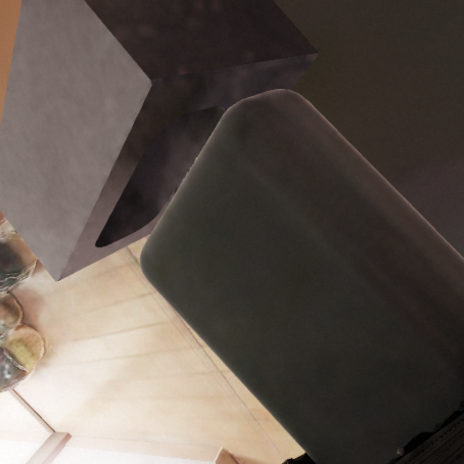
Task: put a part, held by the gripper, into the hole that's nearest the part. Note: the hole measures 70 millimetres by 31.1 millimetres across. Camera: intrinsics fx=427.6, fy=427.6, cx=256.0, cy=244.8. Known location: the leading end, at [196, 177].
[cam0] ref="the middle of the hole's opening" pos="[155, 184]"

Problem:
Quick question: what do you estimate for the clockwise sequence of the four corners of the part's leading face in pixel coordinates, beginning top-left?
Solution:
[225, 98], [274, 83], [178, 226], [133, 253]
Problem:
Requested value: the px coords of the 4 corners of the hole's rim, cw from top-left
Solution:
[161, 120], [235, 101], [152, 223], [89, 254]
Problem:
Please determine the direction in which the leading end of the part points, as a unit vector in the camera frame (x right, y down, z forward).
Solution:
[-0.69, -0.73, 0.06]
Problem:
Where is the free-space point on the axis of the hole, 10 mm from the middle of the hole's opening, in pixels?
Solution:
[174, 207]
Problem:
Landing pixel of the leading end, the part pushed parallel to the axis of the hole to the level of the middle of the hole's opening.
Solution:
[158, 132]
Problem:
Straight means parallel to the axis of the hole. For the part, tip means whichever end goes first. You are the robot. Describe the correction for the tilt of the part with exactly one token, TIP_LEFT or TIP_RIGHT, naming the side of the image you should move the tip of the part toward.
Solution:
TIP_RIGHT
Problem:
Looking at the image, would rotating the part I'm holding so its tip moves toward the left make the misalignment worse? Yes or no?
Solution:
Yes
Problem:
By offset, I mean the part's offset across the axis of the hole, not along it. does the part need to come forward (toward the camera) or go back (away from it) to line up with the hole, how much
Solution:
back, 31 mm
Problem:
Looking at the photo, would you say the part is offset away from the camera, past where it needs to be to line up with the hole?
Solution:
No
